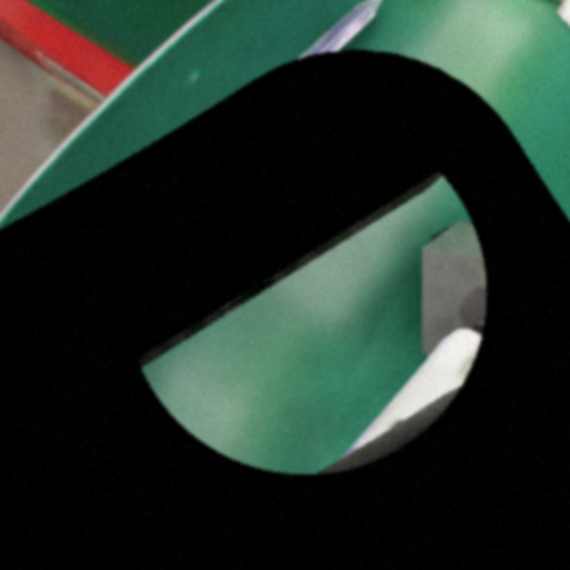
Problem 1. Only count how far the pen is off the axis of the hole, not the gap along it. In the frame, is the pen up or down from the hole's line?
It's down from the line in the frame.
